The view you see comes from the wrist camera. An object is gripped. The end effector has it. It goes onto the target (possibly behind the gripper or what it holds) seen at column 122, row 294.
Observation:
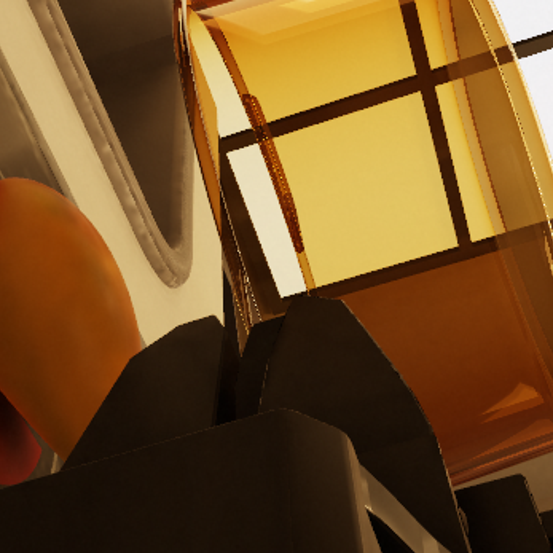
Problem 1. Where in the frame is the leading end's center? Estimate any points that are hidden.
(271, 260)
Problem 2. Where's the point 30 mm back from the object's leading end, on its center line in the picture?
(461, 200)
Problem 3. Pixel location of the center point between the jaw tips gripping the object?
(267, 378)
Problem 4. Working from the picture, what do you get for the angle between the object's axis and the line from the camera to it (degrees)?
83°
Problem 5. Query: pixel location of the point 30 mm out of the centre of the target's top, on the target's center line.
(300, 240)
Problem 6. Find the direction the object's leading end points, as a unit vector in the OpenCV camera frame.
[-0.94, 0.29, 0.18]
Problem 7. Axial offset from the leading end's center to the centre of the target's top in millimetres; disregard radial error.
24.9 mm
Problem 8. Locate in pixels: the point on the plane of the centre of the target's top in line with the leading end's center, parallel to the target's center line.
(122, 305)
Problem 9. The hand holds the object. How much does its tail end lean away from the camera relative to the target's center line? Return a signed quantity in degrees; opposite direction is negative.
0
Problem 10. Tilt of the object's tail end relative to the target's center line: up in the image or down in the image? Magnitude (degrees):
Up, 1°
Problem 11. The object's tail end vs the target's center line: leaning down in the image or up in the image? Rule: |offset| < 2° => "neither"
neither
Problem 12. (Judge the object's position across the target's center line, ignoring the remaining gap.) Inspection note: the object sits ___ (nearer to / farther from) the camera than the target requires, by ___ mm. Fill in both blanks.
Nearer to, 1.6 mm
